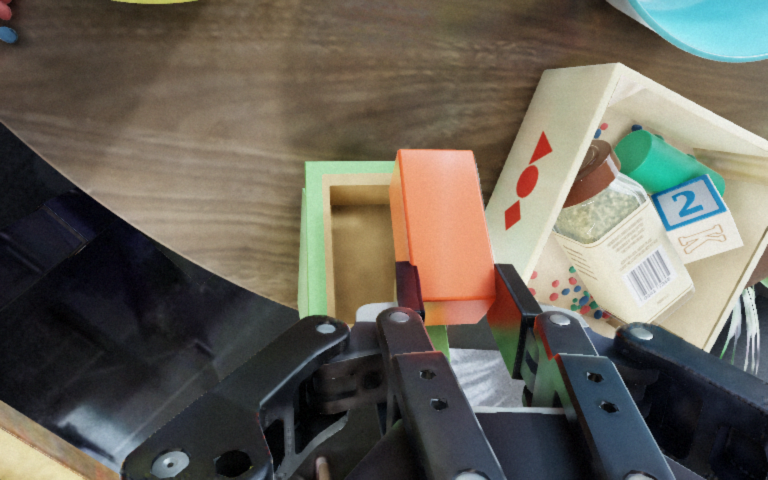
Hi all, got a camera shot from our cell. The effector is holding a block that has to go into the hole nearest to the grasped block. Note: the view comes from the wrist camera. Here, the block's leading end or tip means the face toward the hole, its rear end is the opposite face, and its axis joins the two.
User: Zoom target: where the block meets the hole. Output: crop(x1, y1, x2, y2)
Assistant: crop(280, 90, 630, 440)
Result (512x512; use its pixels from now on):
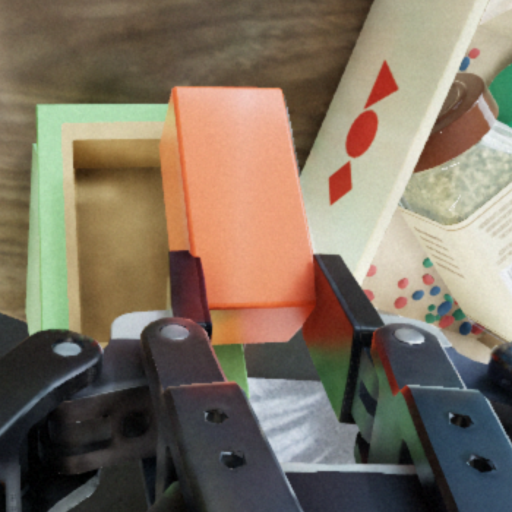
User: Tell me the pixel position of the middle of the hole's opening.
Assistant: (132, 233)
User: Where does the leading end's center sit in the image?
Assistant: (220, 238)
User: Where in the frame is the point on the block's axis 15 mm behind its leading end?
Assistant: (233, 214)
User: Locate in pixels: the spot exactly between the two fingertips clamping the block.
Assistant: (250, 288)
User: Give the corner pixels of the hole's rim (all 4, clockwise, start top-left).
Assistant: (72, 139), (176, 138), (200, 337), (81, 343)
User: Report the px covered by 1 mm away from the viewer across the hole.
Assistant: 3.3
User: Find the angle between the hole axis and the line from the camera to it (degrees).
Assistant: 26
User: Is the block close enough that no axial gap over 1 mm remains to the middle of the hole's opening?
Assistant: Yes
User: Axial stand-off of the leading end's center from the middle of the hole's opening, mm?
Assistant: 0.8 mm
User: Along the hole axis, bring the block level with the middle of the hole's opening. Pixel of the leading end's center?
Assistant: (219, 240)
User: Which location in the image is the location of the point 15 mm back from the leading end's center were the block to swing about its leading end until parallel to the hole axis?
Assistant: (231, 214)
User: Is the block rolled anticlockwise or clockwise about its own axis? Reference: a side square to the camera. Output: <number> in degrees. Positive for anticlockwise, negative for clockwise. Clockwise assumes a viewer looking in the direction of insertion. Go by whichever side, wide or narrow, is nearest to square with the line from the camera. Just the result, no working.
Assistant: 32
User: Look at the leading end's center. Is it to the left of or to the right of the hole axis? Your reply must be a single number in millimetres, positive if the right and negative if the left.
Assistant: 23.1
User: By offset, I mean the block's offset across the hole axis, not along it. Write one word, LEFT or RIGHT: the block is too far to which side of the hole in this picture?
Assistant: RIGHT
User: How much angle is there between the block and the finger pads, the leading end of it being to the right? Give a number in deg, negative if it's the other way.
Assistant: -6
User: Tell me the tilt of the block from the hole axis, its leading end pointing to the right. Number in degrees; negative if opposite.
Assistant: -2
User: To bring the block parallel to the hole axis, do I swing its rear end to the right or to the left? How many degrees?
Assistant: 2° left
